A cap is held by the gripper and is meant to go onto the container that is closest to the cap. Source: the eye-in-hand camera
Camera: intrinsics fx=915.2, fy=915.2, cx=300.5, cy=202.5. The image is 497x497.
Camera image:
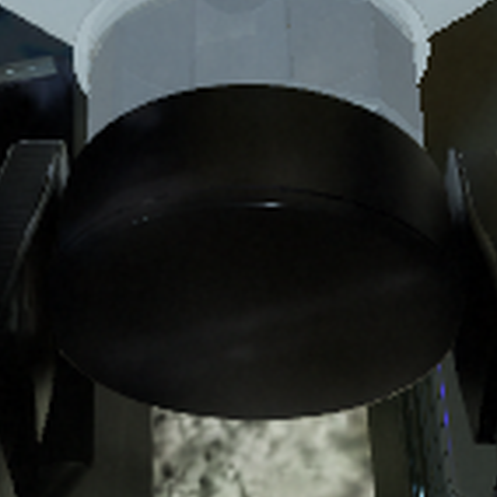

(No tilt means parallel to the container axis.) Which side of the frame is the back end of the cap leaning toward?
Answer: Left

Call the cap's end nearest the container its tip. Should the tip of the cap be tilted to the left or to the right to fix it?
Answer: The tip should be tilted to the left.

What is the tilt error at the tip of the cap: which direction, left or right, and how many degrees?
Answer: Right, 3°

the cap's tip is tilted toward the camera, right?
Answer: no

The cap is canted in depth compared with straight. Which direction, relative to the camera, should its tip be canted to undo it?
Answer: Toward the camera
